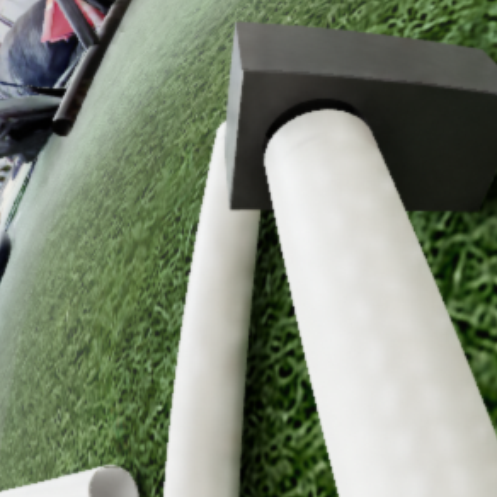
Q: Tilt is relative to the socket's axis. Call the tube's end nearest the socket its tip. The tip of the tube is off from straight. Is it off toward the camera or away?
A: toward
